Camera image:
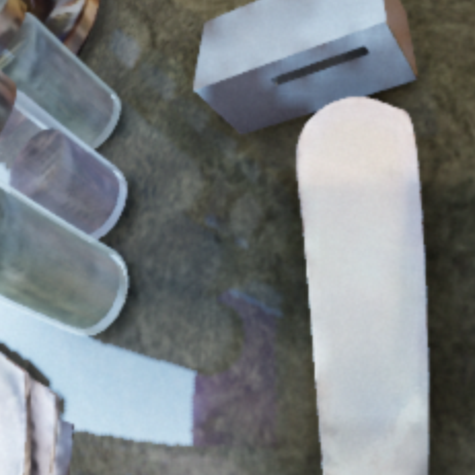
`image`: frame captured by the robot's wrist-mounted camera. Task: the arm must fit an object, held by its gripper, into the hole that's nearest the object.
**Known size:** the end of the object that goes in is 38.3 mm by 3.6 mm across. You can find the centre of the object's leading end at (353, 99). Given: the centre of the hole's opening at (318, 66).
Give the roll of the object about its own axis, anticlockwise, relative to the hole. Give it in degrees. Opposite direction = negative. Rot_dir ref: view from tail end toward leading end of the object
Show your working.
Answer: Across its leading end, its midline runs from (334, 100) to (372, 97)
Matched to the hole, that would run from (336, 104) to (370, 93)
So it's rolled about 21° clockwise
Final answer: -21
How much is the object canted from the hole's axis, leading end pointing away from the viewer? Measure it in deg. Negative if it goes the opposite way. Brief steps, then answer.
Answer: If it were straight, the object would be seen about 52° from end-on
It's seen about 51° from end-on
Its tail end leans 52 - 51 = 1° toward the viewer, so its leading end points away from the viewer
Final answer: 1
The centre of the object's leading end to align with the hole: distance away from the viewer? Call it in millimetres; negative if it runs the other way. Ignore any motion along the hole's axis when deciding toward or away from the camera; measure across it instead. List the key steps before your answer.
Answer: Leading end at (353, 99), hole at (318, 66)
Gap along the axis ≈ 18.6 mm
Pushed straight in, it lands at (350, 59)
Its miss has a component of 5.2 px toward the viewer
Scale that way ≈ 1.8 px/mm
Offset = 5.2 / 1.8 = 2.9 mm
Final answer: 2.9
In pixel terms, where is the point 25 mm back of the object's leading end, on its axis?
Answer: (357, 160)
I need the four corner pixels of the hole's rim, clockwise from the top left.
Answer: (269, 78), (365, 45), (370, 53), (275, 85)
